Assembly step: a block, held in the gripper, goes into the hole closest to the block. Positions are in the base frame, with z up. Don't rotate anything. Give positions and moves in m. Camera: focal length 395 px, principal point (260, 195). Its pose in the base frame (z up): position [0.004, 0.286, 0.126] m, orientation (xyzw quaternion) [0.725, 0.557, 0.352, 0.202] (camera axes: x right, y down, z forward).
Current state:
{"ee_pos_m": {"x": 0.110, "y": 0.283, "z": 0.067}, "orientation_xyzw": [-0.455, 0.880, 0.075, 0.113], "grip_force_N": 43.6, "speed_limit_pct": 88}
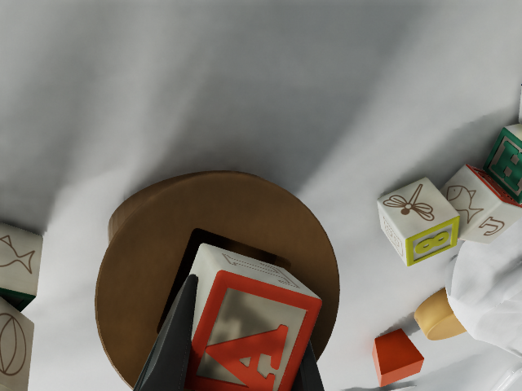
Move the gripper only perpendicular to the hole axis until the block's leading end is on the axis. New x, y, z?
{"x": 0.110, "y": 0.283, "z": 0.067}
